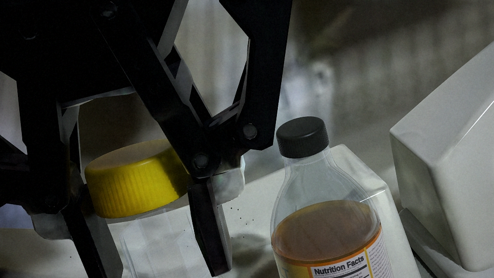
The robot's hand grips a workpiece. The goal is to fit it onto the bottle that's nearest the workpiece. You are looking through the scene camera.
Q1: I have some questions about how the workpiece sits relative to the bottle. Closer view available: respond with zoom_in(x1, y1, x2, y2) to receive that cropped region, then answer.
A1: zoom_in(80, 98, 260, 278)
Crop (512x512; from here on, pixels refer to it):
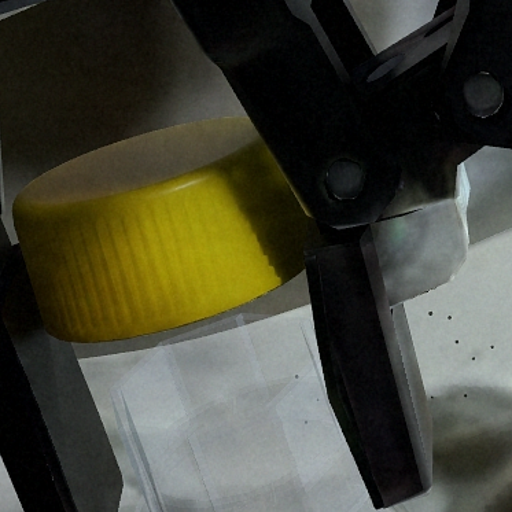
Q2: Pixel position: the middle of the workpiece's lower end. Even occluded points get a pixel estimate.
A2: (182, 286)
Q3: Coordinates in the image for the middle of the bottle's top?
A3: (215, 372)
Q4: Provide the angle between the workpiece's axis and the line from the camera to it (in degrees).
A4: 75.0
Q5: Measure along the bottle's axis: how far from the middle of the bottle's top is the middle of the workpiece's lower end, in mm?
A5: 15 mm
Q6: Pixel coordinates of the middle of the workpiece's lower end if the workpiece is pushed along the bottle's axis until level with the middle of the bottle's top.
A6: (217, 385)
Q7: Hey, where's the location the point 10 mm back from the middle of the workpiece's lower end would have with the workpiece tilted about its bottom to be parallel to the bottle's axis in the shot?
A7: (158, 216)
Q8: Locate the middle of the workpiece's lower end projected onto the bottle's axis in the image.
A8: (181, 273)
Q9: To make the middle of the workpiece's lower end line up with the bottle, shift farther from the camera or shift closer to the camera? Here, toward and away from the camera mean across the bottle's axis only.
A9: Farther
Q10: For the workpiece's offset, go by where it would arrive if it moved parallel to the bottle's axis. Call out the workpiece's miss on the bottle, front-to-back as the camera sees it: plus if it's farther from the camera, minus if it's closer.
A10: -4 mm
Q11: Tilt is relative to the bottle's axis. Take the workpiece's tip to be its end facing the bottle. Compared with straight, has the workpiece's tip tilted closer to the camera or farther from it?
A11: Closer to the camera.
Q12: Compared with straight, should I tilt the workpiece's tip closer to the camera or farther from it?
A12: Farther from the camera.
